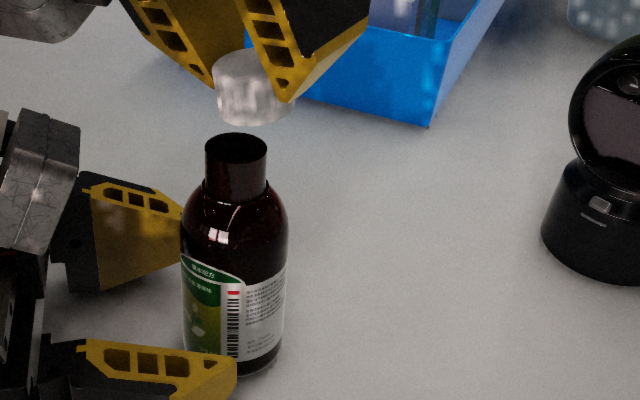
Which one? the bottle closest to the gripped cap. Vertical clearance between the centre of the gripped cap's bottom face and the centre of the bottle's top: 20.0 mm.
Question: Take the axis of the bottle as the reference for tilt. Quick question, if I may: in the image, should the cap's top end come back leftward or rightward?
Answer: It should come back 11° rightward.
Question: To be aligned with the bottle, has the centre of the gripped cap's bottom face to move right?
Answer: no
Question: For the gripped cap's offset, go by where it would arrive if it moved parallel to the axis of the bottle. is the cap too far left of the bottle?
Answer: no
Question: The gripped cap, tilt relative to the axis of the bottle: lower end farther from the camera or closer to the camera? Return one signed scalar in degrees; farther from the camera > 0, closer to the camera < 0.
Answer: -1
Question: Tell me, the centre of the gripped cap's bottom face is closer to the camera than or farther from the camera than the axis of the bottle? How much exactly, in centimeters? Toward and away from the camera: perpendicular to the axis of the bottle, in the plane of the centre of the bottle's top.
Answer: closer, 0.30 cm
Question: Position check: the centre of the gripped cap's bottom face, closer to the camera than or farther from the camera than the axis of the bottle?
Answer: closer
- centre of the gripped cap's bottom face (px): (257, 108)
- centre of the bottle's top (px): (236, 147)
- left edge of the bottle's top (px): (204, 146)
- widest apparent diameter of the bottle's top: 63 px
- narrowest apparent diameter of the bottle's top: 32 px
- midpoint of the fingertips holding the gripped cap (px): (260, 92)
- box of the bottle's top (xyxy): [204, 132, 267, 164]
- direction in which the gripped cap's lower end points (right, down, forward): [0.11, 0.82, 0.56]
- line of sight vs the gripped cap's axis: 64°
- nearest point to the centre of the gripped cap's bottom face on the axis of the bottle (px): (236, 103)
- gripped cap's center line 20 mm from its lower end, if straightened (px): (258, 61)
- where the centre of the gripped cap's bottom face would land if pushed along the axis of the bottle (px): (256, 152)
